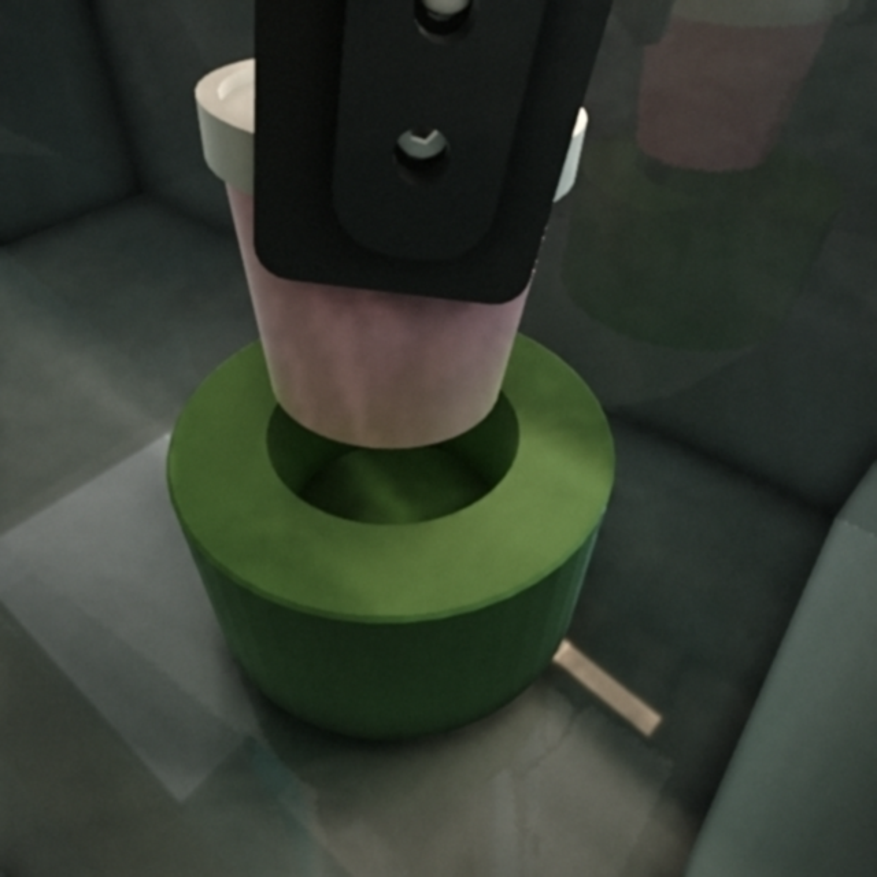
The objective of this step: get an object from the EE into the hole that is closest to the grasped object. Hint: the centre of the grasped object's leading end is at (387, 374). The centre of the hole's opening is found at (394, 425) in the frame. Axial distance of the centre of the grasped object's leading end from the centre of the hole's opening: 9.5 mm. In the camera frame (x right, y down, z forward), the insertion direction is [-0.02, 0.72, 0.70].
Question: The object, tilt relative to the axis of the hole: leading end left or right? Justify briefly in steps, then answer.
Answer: Leading end at (387, 374)
10 mm back along its center line: (388, 329)
If it were straight, that would be at (385, 331)
The difference has a component of 3.0 px right
At about 5.4 px/mm, that's 3.0 / 5.4 = 0.6 mm
Its rear end leans asin(0.6 / 10) = 3° that way, so its leading end points left
=> left
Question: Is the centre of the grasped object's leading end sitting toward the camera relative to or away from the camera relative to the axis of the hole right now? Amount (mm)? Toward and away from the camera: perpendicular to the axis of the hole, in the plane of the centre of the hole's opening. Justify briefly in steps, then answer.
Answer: Leading end at (387, 374), hole at (394, 425)
Gap along the axis ≈ 9.5 mm
Pushed straight in, it lands at (388, 410)
Its miss has a component of 15.7 px away from the camera
Scale that way ≈ 3.32 px/mm
Offset = 15.7 / 3.32 = 4.7 mm
=> away, 4.7 mm
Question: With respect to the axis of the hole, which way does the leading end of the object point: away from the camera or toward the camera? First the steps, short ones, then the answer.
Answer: If it were straight, the object would be seen about 51° from end-on
It's seen about 55° from end-on
Its rear end leans 55 - 51 = 4° away from the camera, so its leading end points toward the camera
=> toward
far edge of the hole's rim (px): (391, 350)
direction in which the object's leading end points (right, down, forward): [-0.08, 0.76, 0.65]
